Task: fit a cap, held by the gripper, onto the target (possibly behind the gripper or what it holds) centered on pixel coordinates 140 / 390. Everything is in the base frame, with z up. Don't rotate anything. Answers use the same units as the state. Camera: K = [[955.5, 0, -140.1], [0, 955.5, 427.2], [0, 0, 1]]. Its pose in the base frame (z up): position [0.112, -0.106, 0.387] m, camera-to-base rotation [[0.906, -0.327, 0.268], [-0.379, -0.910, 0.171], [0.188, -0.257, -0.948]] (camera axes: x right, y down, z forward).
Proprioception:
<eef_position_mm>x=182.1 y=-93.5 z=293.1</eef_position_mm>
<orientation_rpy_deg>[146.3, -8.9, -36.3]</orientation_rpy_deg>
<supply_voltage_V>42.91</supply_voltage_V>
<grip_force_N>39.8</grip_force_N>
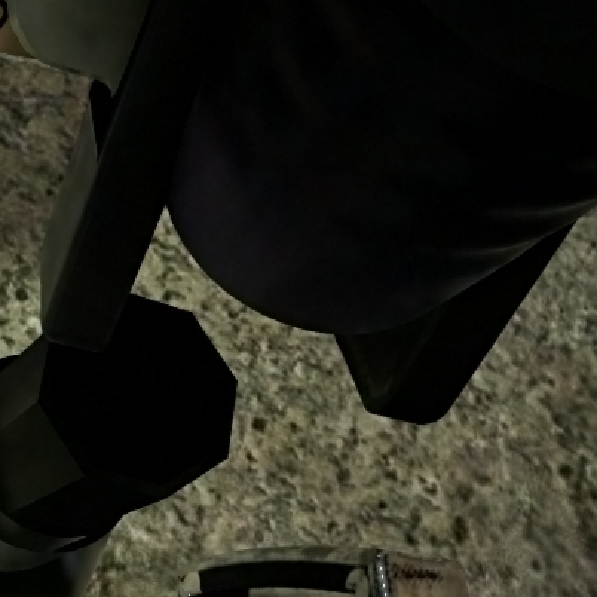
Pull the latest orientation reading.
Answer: [146.3, -8.9, -36.3]
